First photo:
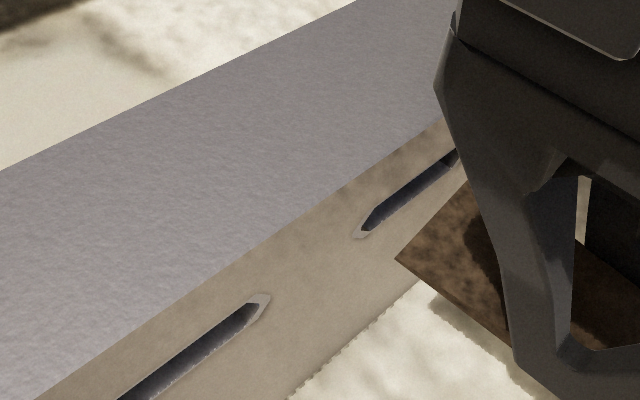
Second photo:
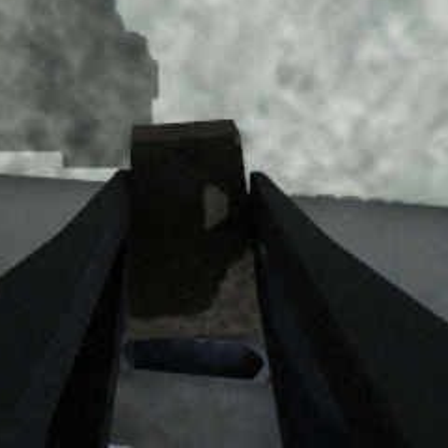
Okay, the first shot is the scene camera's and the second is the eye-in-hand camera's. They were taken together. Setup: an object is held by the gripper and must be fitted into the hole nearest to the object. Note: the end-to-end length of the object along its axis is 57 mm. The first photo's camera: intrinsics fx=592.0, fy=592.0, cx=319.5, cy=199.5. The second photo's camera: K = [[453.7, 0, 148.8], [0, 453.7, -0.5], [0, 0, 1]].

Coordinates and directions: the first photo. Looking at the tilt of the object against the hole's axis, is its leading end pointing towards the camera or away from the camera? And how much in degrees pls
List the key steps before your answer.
If it were straight, the object would be seen about 73° from end-on
It's seen about 84° from end-on
Its tail end leans 84 - 73 = 11° away from the camera, so its leading end points towards the camera
=> Towards, 11°
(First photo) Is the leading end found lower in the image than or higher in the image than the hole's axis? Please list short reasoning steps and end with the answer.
Leading end at (439, 209), hole at (415, 187)
Gap along the axis ≈ 7.6 mm
Pushed straight in, it lands at (413, 190)
Its miss has a component of 3.2 px down in the image
Scale that way ≈ 4.33 px/mm
Offset = 3.2 / 4.33 = 0.7 mm
=> Lower
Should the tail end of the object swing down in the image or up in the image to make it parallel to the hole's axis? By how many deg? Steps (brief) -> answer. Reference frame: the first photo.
Leading end at (439, 209)
30 mm back along its center line: (549, 297)
If it were straight, that would be at (553, 294)
The difference has a component of 4.9 px down in the image
At about 4.81 px/mm, that's 4.9 / 4.81 = 1.0 mm
Its tail end leans asin(1.0 / 30) = 2° that way, so its leading end points up in the image
=> Up, 2°
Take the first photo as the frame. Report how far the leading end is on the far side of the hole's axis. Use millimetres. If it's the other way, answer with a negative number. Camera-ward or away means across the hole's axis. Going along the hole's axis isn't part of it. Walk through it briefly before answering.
The first photo: leading end at (439, 209), hole at (415, 187)
The second photo: leading end at (195, 334), hole at (192, 356)
Let g be the gap along the axis, d the offset away from the first photo's camera, and s the offset downward in the first photo
s ≈ 0.7 mm
In the first photo it looks 7.2 mm out along the axis: 0.94 g + 0.34 d = 7.2
In the second photo it looks 0.3 mm across the axis (right is positive): -0.72 d + 0.7 s = 0.3
Solving: g = 7.6 mm, d = 0.3 mm
=> 0.3
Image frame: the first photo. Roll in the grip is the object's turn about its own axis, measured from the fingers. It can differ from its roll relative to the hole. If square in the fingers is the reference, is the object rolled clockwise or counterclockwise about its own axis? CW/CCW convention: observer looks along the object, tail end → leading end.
Counterclockwise
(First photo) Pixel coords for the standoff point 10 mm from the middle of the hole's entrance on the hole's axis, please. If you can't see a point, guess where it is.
(449, 212)
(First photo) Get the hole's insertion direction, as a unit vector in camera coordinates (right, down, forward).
[-0.69, -0.57, 0.44]
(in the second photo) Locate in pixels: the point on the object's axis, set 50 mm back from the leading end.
(187, 154)
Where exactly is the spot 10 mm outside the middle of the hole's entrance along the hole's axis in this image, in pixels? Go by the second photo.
(194, 330)
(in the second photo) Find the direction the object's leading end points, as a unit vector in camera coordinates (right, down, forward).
[0.06, 0.98, 0.20]
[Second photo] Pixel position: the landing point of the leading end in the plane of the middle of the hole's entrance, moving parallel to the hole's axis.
(193, 354)
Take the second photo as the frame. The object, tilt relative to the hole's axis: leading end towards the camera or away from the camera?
Towards
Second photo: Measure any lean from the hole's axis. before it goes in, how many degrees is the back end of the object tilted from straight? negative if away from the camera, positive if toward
-9°
